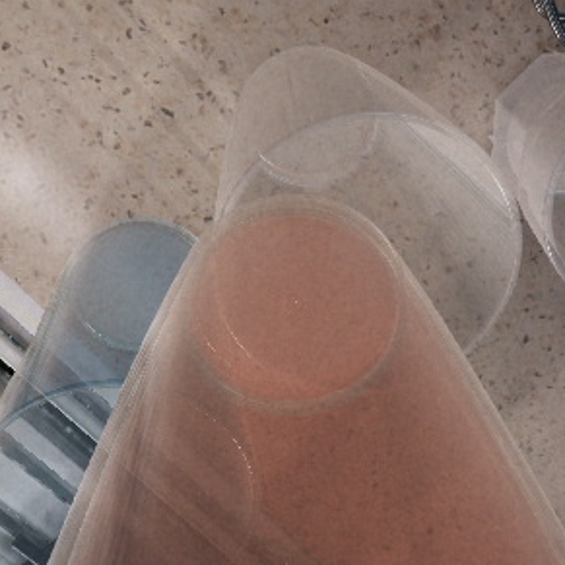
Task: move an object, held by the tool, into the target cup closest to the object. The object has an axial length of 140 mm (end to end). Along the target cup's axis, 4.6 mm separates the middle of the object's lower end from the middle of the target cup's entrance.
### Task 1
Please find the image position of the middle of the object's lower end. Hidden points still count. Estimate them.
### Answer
(292, 298)
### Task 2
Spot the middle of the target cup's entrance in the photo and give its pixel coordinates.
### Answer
(370, 263)
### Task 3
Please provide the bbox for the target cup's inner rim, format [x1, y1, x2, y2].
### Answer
[220, 120, 513, 390]
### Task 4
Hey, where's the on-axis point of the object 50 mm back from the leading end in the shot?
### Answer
(299, 409)
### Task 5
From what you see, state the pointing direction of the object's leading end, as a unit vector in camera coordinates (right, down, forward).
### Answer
[-0.07, -0.38, 0.92]
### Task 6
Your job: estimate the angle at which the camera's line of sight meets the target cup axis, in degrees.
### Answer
28 degrees
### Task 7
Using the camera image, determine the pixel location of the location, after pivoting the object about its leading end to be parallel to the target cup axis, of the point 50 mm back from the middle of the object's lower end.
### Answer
(316, 409)
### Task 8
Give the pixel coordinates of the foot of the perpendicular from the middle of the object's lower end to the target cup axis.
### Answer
(373, 271)
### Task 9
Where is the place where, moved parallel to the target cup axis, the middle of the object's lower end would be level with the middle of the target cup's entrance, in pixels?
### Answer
(290, 290)
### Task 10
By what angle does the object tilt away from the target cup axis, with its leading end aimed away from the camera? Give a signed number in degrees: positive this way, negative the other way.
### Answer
1
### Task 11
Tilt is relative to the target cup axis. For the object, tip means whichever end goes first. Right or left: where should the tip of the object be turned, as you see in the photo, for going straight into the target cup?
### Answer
left
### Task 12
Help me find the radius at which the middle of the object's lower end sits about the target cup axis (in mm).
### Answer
22.0 mm
